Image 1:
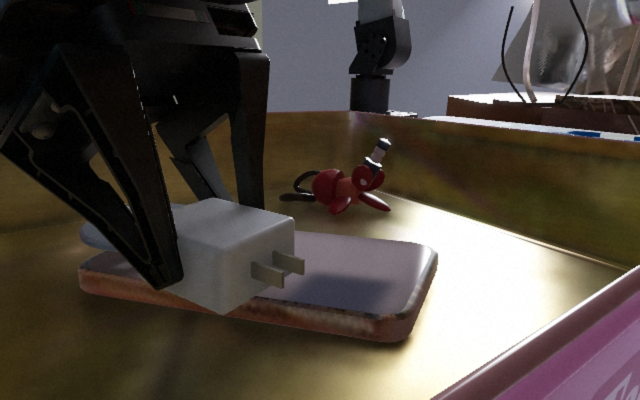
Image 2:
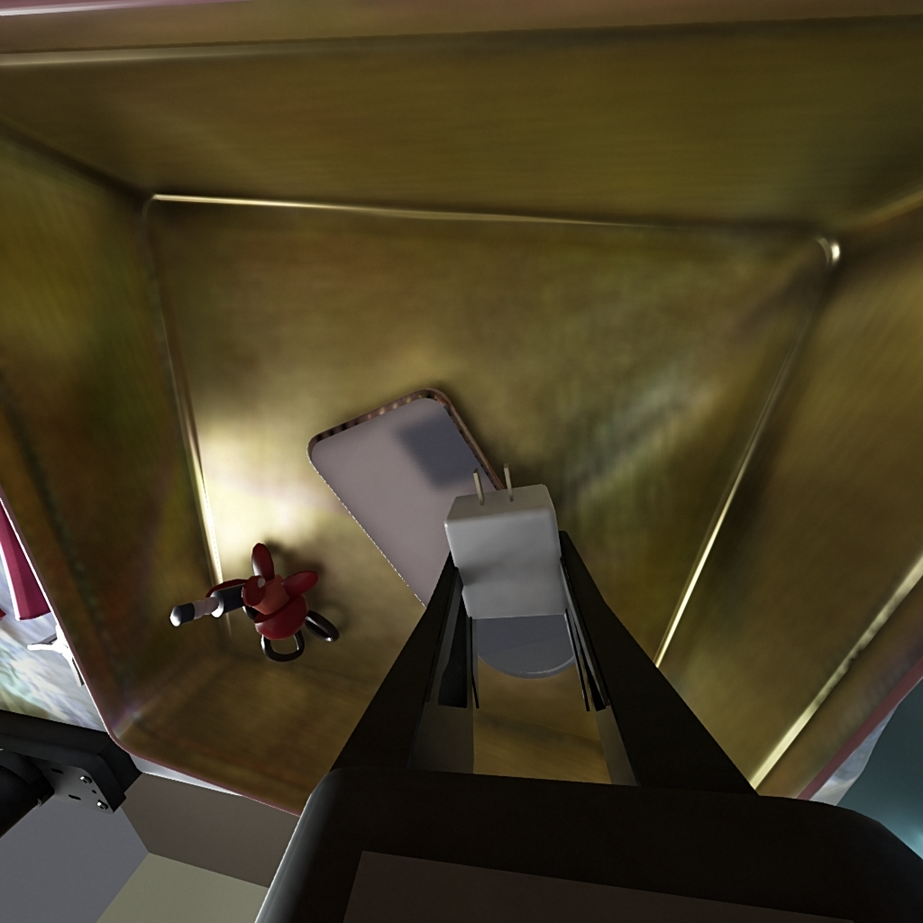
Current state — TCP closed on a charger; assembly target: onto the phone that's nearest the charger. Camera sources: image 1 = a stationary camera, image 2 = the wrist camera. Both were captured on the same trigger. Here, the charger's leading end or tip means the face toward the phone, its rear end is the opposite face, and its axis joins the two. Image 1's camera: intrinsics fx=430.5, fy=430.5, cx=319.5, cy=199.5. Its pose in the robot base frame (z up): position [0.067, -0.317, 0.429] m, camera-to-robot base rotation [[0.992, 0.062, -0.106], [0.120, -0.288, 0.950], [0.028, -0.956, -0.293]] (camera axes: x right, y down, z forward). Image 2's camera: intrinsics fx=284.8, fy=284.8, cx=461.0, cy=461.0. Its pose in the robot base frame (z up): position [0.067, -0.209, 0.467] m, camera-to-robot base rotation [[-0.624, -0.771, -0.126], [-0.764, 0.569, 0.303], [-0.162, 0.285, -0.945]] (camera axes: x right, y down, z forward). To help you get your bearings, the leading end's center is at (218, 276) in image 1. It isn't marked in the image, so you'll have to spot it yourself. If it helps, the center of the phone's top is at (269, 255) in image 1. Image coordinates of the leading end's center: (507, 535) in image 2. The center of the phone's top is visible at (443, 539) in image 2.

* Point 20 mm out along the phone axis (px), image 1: (269, 214)
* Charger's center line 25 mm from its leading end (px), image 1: (215, 218)
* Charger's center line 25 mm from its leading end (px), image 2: (507, 570)
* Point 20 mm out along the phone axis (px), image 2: (433, 565)
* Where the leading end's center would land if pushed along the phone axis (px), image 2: (507, 533)
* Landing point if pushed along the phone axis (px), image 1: (219, 281)
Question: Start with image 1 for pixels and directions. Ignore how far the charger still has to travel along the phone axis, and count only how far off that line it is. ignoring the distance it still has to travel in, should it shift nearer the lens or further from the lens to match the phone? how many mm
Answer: further from the lens, 23.2 mm
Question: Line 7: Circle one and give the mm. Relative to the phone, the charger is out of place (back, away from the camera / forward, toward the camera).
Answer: Forward, toward the camera, 23.2 mm
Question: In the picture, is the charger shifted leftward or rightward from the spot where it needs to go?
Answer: It's shifted leftward.
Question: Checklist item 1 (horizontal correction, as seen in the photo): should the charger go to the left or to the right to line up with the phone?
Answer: Right
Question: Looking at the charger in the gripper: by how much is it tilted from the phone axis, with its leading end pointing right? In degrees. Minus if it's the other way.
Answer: 1
